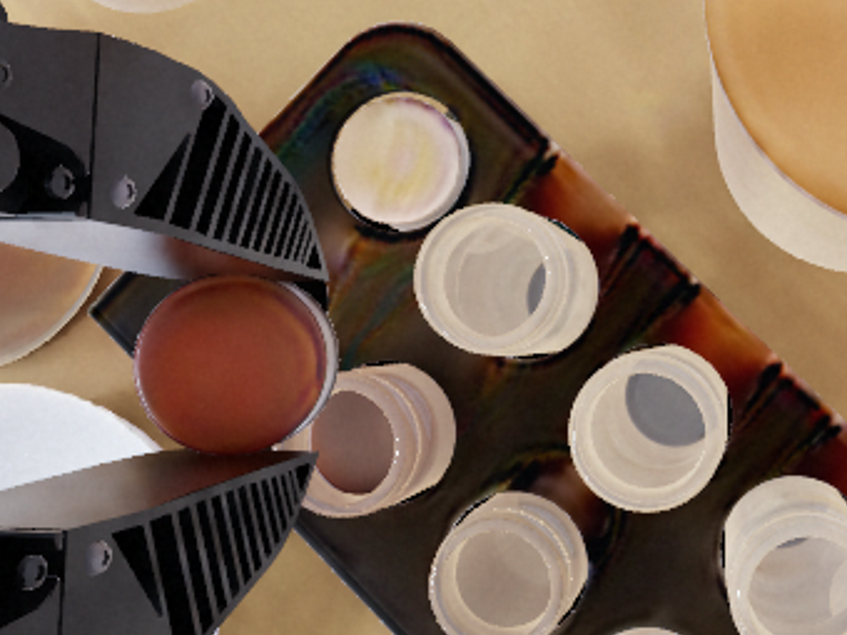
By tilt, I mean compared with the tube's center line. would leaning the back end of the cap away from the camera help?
yes
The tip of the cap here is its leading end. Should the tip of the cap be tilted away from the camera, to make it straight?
No
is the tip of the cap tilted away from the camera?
yes
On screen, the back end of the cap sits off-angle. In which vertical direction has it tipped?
Down
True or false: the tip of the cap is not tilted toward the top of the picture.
False
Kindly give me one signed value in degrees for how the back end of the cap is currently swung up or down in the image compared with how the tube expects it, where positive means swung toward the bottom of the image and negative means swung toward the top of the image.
+3°
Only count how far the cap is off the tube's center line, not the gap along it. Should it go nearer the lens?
Yes
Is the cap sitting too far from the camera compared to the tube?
Yes
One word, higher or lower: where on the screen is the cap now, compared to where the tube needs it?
higher
